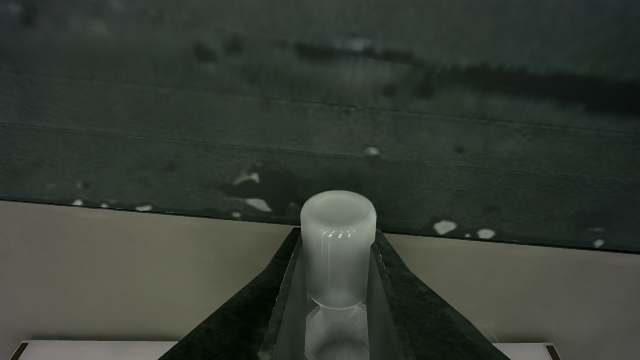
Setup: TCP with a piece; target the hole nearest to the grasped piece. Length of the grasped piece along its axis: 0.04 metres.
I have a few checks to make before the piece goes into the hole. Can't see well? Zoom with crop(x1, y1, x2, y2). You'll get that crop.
crop(220, 110, 470, 360)
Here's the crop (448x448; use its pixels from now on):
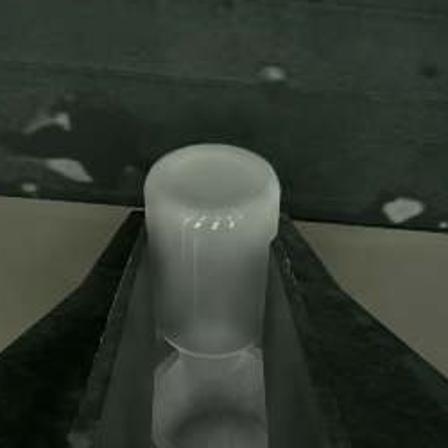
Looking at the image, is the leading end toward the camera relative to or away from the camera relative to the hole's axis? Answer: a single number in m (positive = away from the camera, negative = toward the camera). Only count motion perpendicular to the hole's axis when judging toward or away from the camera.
+0.005
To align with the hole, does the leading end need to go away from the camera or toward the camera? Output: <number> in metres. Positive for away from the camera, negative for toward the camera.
-0.005
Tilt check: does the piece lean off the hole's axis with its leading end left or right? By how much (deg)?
1° left
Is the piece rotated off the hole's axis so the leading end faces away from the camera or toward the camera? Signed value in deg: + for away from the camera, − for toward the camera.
-6
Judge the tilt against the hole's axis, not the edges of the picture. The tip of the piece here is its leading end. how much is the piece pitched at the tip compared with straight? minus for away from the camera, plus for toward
+6°
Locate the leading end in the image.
[211, 352]
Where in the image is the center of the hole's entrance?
[220, 402]
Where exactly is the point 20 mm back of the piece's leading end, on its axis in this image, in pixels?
[212, 272]
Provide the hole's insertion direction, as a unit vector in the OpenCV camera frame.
[0.04, 0.79, 0.62]
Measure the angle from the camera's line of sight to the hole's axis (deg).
29
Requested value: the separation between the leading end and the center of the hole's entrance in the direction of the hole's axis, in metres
0.008
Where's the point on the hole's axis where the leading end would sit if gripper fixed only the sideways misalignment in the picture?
[220, 377]
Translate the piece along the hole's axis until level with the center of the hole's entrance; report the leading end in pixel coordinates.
[212, 377]
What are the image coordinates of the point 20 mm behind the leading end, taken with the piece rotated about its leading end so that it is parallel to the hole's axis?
[210, 282]
